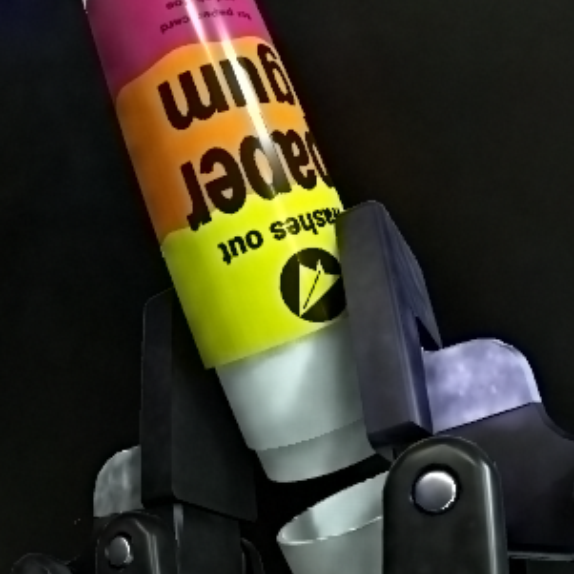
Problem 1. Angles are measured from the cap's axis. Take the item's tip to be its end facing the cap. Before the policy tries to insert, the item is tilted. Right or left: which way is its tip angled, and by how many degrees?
Left, 3 degrees

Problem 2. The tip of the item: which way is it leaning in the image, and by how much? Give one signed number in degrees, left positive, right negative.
3°

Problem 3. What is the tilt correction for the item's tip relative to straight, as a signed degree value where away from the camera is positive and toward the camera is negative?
-7°

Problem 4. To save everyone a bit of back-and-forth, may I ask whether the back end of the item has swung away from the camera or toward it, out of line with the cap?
Toward
